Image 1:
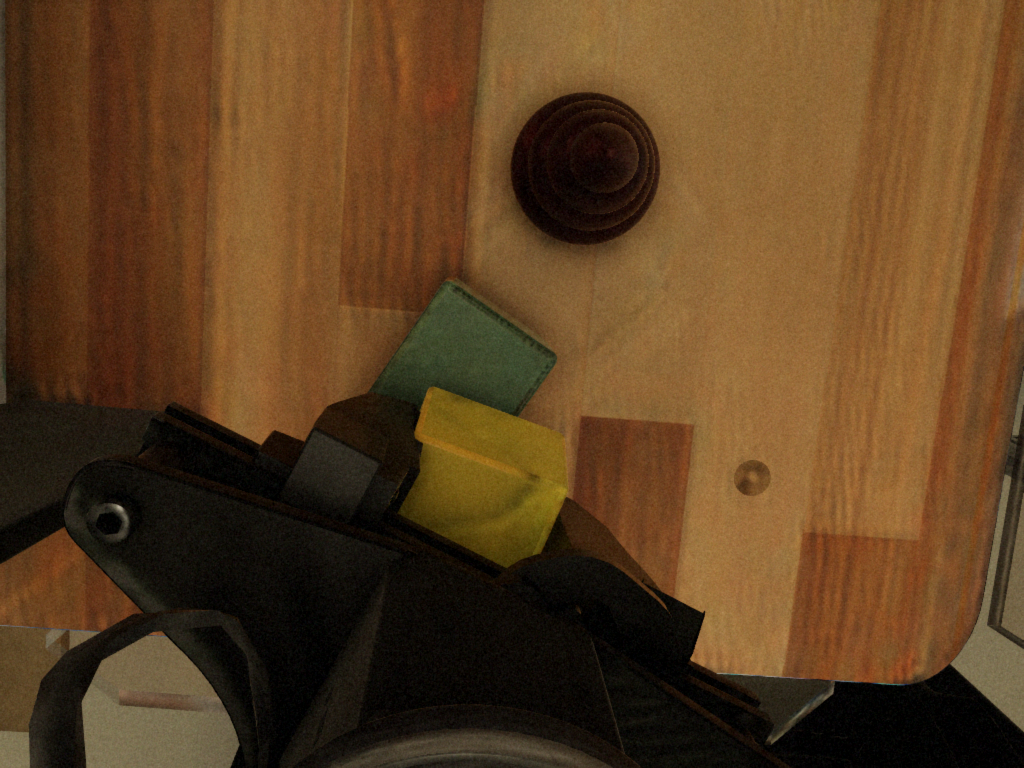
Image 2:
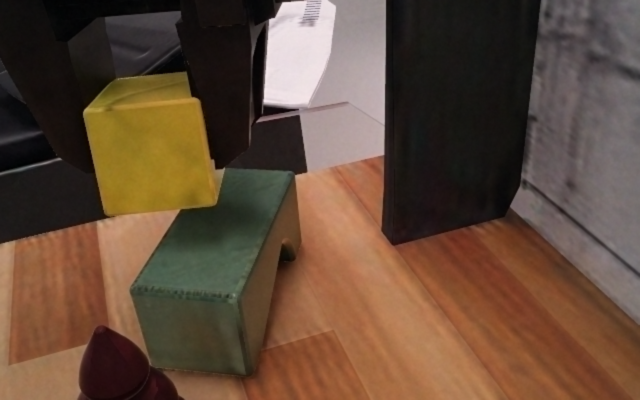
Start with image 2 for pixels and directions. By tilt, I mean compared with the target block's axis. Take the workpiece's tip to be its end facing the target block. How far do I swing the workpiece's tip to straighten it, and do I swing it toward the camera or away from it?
8°, away from the camera

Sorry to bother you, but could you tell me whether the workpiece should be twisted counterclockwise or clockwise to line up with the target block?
Clockwise

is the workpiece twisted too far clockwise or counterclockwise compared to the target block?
counterclockwise

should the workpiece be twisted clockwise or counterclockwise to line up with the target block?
clockwise

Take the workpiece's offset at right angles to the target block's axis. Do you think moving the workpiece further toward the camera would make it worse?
No

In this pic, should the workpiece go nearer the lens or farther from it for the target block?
Nearer

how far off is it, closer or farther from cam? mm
farther, 3.1 mm

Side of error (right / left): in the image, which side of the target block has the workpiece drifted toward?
Left

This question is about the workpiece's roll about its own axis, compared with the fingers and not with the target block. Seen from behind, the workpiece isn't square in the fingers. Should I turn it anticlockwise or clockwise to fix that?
clockwise

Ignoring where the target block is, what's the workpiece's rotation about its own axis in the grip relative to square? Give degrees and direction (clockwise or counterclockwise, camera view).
8° counterclockwise
